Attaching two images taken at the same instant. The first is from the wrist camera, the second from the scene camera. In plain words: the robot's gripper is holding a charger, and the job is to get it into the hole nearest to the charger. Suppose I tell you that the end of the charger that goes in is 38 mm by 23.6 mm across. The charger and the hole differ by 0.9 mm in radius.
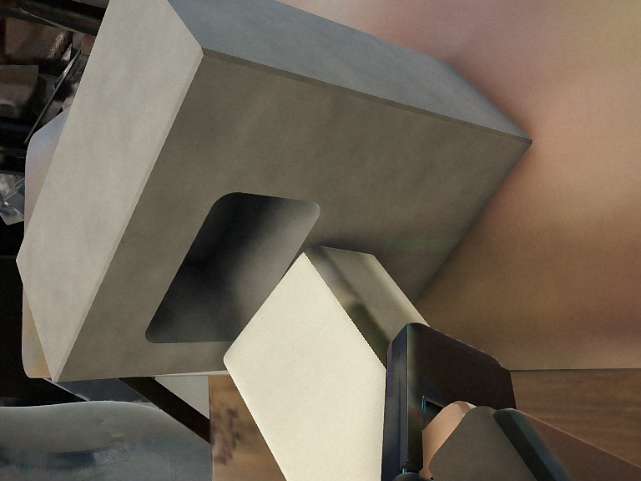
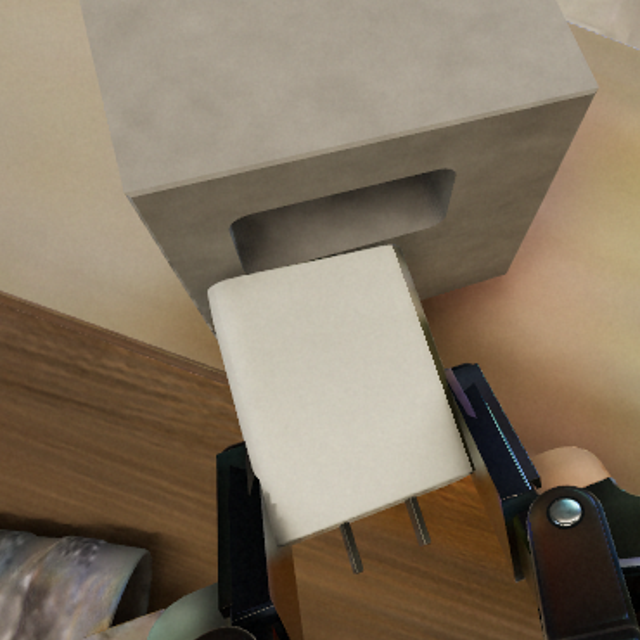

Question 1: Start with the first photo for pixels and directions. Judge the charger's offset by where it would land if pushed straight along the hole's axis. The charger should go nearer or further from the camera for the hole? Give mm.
Nearer, 22.5 mm.
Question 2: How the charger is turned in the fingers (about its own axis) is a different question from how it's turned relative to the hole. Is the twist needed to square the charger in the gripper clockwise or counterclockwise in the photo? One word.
counterclockwise
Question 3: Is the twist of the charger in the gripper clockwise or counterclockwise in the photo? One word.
clockwise
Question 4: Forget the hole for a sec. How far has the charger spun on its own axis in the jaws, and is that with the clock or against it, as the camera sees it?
9.0 degrees with the clock
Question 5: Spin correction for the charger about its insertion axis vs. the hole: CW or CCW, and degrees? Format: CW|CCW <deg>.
CCW 5.6
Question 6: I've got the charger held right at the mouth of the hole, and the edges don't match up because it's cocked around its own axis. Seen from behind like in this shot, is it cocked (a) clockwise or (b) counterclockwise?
a
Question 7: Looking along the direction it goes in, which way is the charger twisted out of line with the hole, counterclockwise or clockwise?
It's twisted 5.6° clockwise out of line.
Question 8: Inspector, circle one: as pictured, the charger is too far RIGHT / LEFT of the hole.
Right
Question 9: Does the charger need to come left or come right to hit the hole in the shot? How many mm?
Left, 8.2 mm
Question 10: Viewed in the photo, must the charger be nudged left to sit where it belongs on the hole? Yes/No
Yes
